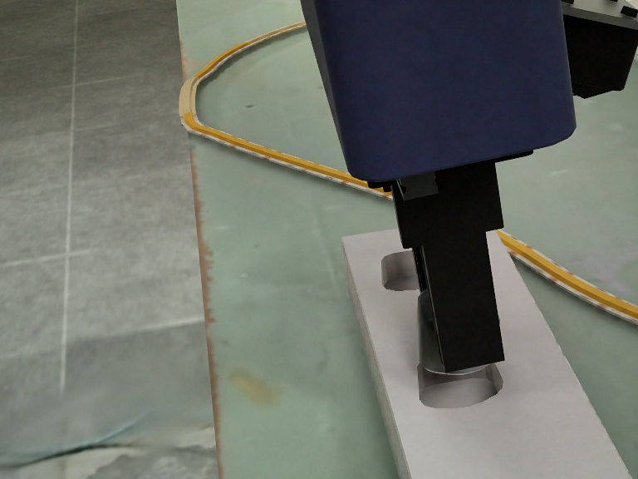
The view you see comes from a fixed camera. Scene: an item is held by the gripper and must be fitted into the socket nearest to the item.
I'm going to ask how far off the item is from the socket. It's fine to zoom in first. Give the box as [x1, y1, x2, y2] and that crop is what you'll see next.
[400, 280, 570, 450]
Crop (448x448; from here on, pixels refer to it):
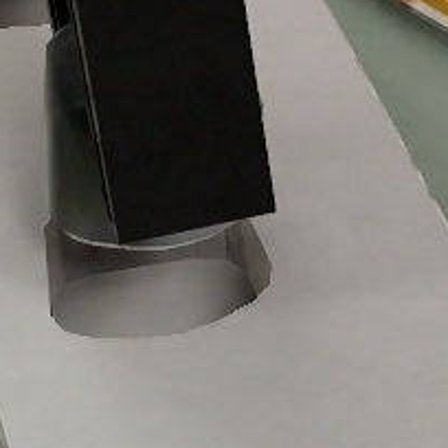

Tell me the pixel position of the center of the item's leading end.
x=139, y=195

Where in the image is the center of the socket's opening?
x=150, y=261

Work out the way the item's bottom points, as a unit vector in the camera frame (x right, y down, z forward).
[-0.02, 0.92, 0.40]

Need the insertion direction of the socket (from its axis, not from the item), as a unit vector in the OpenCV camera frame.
[0.12, 0.90, 0.42]

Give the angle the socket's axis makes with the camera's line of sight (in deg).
59 degrees

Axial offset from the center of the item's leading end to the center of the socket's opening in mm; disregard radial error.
4.6 mm

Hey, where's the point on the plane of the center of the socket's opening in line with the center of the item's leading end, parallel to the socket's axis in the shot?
x=143, y=233

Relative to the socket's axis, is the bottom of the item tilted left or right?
Left

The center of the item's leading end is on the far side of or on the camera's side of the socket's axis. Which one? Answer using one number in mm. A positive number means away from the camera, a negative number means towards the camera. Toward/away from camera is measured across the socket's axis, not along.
5.6

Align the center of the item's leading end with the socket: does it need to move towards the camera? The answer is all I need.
Yes

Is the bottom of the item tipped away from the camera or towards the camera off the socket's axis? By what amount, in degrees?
Towards, 2 degrees

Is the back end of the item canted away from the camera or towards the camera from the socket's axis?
Away

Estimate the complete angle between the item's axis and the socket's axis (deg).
8 degrees
